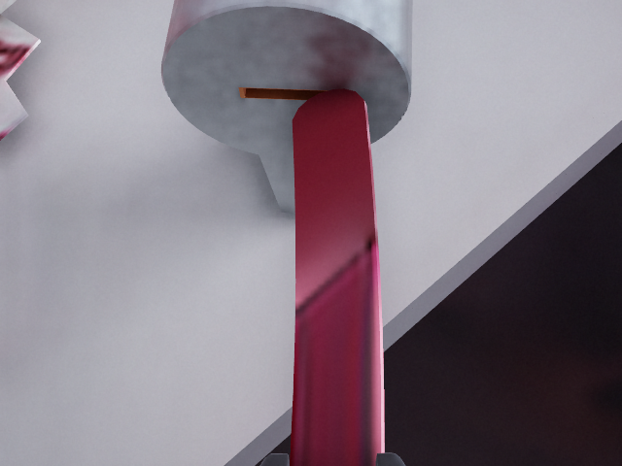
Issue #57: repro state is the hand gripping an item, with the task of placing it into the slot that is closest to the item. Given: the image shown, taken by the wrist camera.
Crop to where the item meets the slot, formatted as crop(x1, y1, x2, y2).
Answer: crop(160, 50, 480, 370)
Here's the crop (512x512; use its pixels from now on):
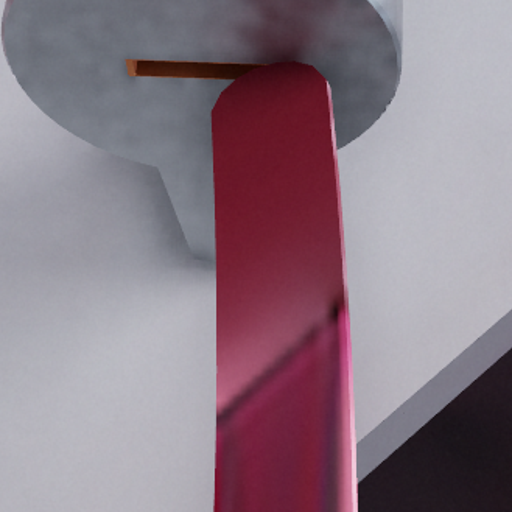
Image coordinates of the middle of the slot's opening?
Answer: (200, 70)
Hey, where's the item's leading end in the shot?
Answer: (272, 67)
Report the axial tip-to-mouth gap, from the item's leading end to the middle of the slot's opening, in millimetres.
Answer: 0.3 mm
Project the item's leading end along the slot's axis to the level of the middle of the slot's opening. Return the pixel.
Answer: (272, 65)
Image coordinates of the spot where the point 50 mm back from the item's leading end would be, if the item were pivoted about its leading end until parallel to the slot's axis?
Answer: (243, 452)
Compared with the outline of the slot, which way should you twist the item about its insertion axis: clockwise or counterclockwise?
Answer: Twist it clockwise.
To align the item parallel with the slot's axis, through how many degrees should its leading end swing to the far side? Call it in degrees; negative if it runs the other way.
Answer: -1
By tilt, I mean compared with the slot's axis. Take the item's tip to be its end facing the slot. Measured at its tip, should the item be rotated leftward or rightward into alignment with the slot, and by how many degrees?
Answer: Rightward, 3°
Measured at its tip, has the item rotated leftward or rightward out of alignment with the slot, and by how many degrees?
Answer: Leftward, 3°
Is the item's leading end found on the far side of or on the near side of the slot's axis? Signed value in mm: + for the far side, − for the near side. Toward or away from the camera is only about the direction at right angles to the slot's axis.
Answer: -2.4
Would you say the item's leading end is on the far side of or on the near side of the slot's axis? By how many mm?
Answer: near side, 2.4 mm
